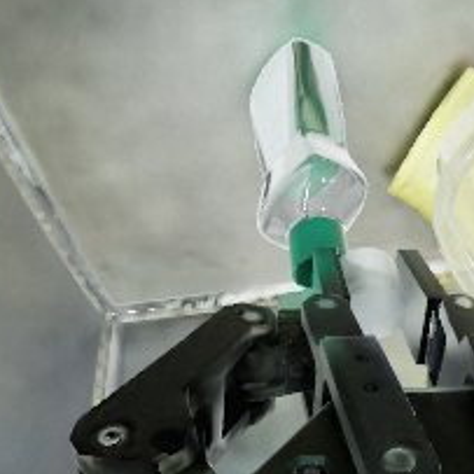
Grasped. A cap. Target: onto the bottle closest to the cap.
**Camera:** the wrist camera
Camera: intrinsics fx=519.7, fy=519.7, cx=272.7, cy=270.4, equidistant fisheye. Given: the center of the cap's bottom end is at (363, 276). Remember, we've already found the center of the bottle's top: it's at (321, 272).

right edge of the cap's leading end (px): (397, 269)
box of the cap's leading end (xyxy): [328, 247, 397, 302]
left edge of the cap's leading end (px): (328, 282)
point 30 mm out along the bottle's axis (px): (333, 351)
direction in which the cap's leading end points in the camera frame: [-0.03, -0.63, 0.78]
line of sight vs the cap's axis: 40.8 degrees
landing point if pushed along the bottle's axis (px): (360, 264)
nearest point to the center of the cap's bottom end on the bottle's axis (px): (323, 284)
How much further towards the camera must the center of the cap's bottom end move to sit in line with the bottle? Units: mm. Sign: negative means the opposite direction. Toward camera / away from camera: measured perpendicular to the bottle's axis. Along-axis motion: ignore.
-1
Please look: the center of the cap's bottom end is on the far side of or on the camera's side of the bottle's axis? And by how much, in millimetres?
camera's side, 1 mm
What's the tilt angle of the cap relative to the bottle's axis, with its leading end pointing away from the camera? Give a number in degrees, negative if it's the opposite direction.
13.1
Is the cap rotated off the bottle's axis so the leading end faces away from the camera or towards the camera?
away
